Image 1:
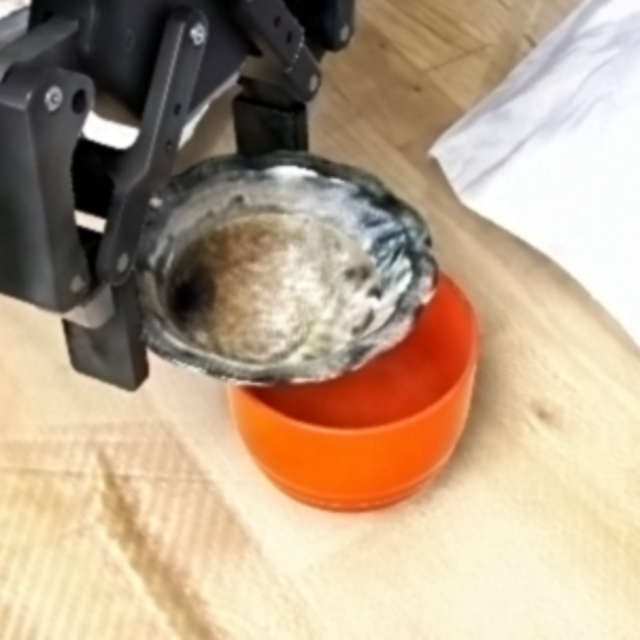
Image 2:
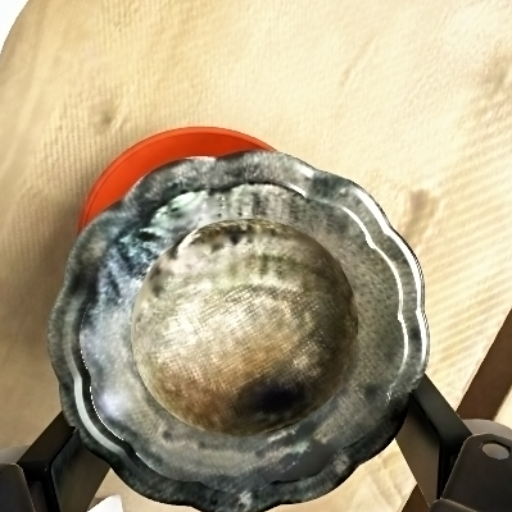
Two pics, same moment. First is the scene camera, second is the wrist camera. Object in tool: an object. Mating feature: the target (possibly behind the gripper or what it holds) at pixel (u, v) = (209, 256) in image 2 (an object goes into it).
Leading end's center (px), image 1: (275, 330)
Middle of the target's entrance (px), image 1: (349, 332)
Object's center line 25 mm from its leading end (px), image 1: (274, 267)
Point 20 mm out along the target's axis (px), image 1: (350, 283)
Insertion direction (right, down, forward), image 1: [-0.01, 0.62, 0.79]
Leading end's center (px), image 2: (247, 315)
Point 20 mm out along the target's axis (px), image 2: (205, 265)
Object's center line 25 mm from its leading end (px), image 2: (249, 339)
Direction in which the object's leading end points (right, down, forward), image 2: [-0.14, -0.14, 0.98]
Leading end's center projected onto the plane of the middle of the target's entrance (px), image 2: (247, 314)
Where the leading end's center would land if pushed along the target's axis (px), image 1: (275, 332)

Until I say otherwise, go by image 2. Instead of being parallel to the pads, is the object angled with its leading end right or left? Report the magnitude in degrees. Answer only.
Left, 4°

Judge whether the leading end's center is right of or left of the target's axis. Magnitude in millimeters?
Right, 11 mm

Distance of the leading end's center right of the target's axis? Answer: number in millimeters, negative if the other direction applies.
11

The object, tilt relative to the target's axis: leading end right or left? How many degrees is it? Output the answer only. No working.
Right, 1°

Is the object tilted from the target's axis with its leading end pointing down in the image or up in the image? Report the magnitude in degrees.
Down, 1°

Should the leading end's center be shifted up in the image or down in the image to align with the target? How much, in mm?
Up, 18 mm

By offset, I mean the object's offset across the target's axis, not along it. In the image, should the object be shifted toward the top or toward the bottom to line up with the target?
Toward the top
